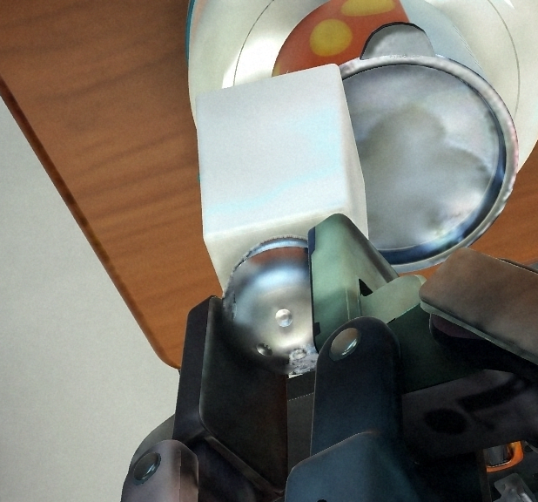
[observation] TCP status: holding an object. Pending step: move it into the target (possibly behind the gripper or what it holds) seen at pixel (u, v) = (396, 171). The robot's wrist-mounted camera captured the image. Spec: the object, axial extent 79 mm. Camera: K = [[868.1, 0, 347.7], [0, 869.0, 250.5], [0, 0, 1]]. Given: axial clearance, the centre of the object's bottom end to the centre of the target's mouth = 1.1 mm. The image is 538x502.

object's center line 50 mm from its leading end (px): (287, 253)
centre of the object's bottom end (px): (282, 140)
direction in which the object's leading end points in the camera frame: [-0.08, -0.56, 0.82]

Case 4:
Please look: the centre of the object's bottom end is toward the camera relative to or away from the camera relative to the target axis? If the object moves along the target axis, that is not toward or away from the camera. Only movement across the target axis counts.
toward

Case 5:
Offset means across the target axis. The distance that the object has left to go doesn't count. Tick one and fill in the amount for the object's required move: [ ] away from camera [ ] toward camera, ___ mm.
Away from camera, 15.0 mm
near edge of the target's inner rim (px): (381, 66)

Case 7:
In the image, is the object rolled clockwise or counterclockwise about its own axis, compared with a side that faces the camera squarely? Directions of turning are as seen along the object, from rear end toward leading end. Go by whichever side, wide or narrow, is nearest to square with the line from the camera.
counterclockwise

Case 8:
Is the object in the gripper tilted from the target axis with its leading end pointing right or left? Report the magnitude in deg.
right, 0.5°

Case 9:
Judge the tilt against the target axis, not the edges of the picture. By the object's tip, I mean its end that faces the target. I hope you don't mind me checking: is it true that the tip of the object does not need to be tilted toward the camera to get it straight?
Yes

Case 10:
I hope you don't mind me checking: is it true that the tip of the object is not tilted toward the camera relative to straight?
No
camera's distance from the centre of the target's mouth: 22.7 cm
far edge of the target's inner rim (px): (409, 262)

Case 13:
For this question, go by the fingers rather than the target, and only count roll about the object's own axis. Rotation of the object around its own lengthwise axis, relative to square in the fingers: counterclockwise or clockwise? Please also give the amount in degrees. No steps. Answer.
clockwise, 24.3°
